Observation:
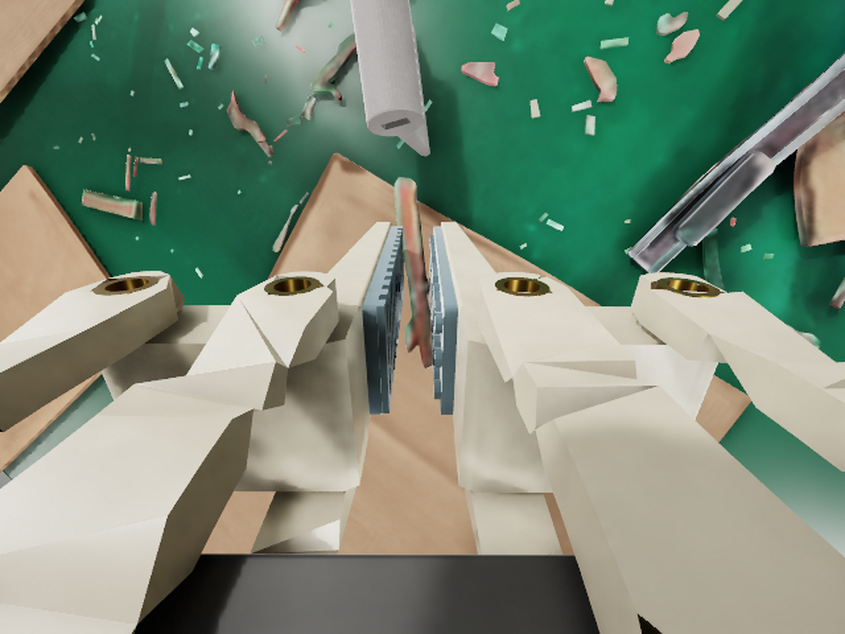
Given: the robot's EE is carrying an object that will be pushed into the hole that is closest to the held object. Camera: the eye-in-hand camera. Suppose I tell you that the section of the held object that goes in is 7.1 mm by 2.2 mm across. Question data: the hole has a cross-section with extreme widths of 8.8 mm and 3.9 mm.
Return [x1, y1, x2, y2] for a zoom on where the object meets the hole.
[300, 50, 540, 290]
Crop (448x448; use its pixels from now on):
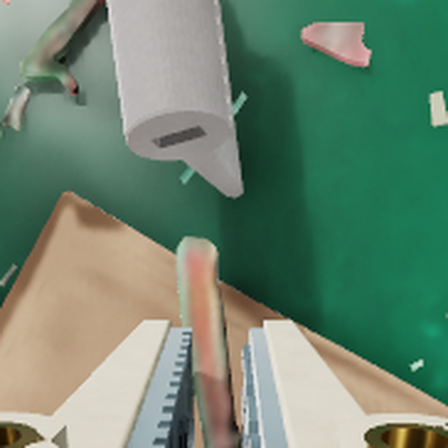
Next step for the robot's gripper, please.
Tilt the object's rear end 15° to the far side, pivoting on its leading end. Turn it 9° counterclockwise, as seen from its rear end. Move the object 3.8 mm to the far side. Then slide it straight in.
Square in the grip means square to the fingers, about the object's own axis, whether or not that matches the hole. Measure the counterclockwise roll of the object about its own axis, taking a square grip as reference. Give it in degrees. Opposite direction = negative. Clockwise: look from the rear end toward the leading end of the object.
10
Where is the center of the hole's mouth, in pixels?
(179, 137)
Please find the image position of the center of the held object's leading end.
(193, 238)
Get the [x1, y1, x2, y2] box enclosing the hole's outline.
[150, 125, 207, 148]
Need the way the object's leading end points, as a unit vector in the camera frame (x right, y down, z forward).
[-0.12, -0.97, 0.20]
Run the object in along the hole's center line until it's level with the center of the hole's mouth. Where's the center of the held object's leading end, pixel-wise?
(178, 126)
